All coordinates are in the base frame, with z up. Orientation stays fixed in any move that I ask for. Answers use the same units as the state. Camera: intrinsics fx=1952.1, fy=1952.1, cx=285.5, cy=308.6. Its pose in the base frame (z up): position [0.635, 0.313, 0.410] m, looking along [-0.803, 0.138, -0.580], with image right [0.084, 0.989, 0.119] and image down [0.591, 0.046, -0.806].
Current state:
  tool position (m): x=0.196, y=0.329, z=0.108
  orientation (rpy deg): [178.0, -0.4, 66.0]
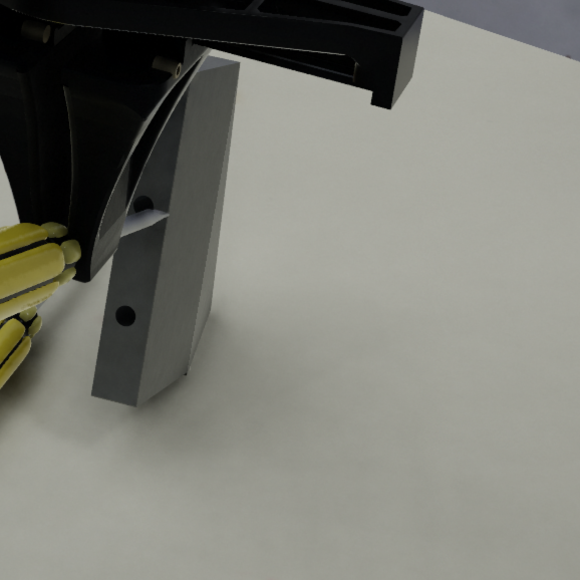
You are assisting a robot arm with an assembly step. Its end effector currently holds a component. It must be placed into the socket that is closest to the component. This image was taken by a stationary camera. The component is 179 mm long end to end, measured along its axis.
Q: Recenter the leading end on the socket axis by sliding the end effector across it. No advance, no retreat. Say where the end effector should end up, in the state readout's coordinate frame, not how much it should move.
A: x=0.193, y=0.323, z=0.108
